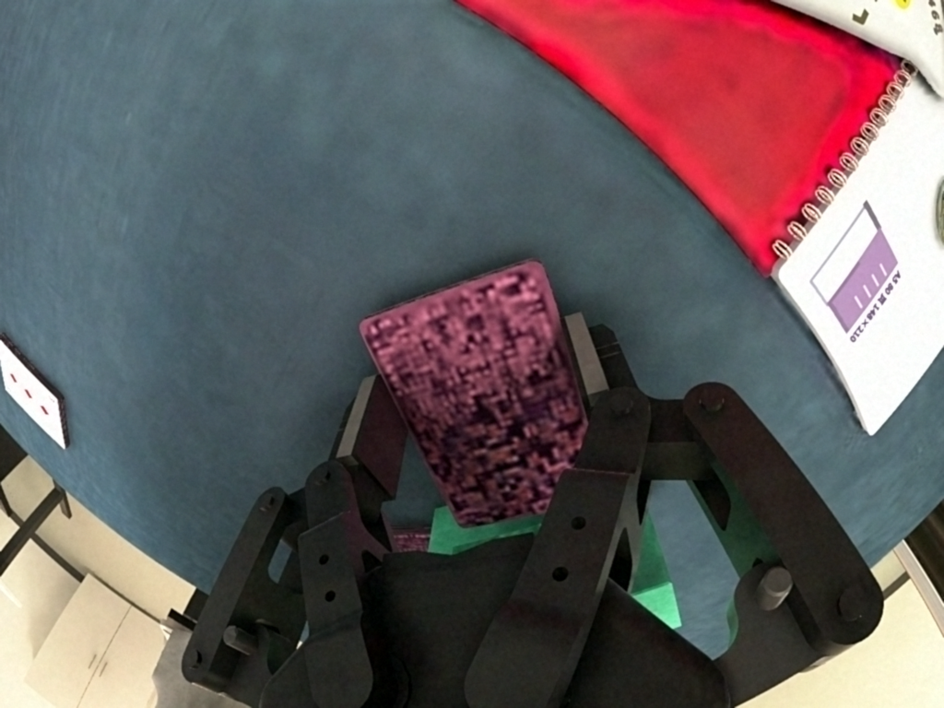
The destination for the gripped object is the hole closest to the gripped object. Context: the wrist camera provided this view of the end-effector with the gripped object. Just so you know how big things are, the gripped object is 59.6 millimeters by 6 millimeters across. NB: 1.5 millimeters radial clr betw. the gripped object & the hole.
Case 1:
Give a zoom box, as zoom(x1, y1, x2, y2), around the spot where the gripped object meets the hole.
zoom(300, 230, 710, 640)
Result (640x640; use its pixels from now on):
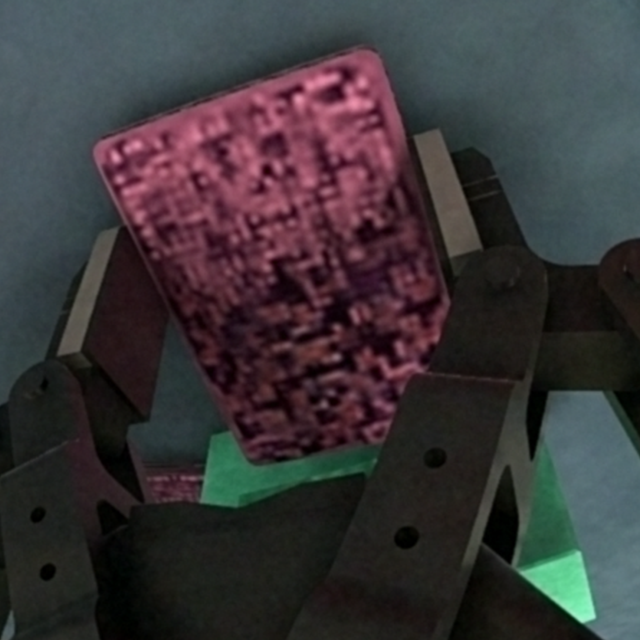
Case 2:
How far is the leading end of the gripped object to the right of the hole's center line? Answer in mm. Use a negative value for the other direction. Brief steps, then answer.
Leading end at (363, 438), hole at (343, 481)
Gap along the axis ≈ 12.5 mm
Pushed straight in, it lands at (380, 466)
Its miss has a component of 39.2 px to the right
Scale that way ≈ 3.85 px/mm
Offset = 39.2 / 3.85 = 10.2 mm
Answer: 10.2
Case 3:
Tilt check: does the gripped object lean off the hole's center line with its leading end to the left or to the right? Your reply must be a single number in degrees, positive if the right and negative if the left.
-7
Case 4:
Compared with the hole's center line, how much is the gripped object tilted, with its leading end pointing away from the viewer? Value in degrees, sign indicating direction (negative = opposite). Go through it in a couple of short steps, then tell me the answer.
If it were straight, the gripped object would be seen about 45° from end-on
It's seen about 48° from end-on
Its back end leans 48 - 45 = 3° away from the viewer, so its leading end points toward the viewer
Answer: -3
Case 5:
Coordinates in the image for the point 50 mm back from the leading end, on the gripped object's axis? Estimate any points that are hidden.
(297, 271)
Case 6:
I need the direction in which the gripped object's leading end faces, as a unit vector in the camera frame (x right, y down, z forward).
[0.35, 0.88, 0.32]
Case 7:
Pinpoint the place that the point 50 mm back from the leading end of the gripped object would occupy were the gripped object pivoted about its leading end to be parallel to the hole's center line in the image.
(274, 289)
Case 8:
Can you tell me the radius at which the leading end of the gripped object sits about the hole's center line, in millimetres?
10.5 mm
